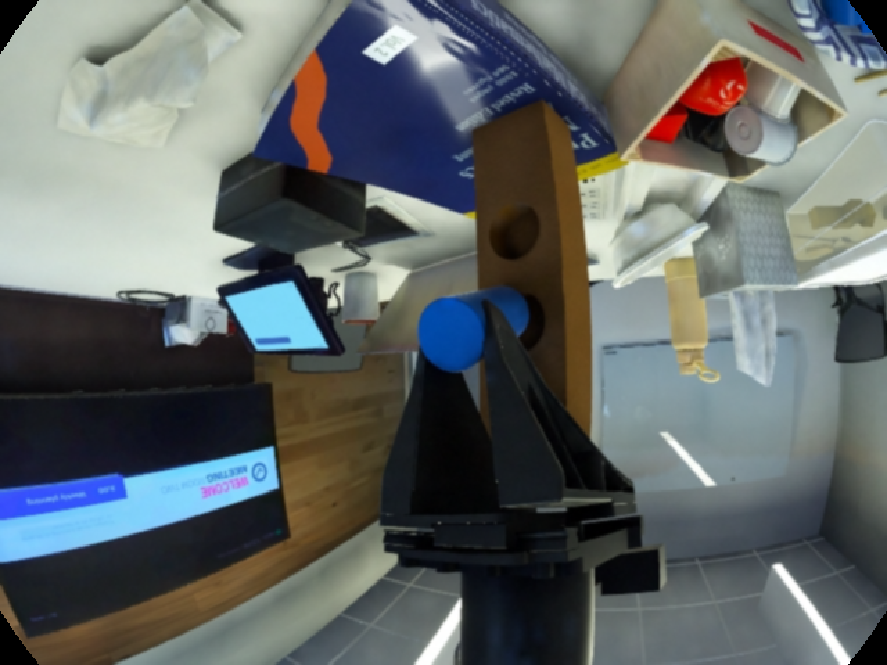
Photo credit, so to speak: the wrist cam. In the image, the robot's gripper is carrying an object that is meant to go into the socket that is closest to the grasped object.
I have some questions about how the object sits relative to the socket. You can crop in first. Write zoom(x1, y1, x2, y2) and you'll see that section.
zoom(360, 200, 620, 460)
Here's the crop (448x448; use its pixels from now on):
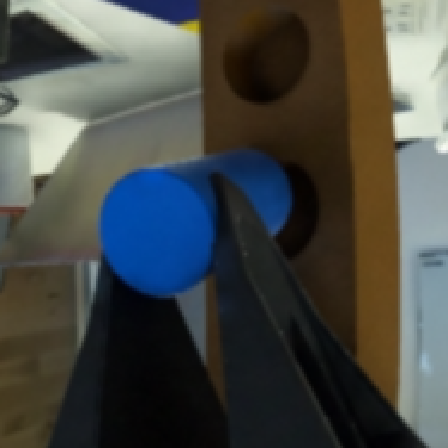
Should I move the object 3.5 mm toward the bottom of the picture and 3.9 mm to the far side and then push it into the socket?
Not yet. That move goes the wrong way. Tilt the object's tail end 11 degrees toward the top of the picture and 16 degrees to the far side, pivoting on its leading end. Move the object 3.5 mm toward the bottom of the picture and 3.9 mm to the near side. Then guide it straight in.
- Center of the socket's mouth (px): (271, 210)
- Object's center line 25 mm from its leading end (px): (214, 209)
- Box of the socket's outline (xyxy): [227, 157, 318, 264]
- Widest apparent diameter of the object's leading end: 95 px
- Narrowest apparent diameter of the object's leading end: 88 px
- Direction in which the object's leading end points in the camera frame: [0.49, -0.19, 0.85]
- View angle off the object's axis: 22 degrees
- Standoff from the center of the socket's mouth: 9.0 mm
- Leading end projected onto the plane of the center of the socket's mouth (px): (262, 198)
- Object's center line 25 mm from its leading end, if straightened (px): (194, 189)
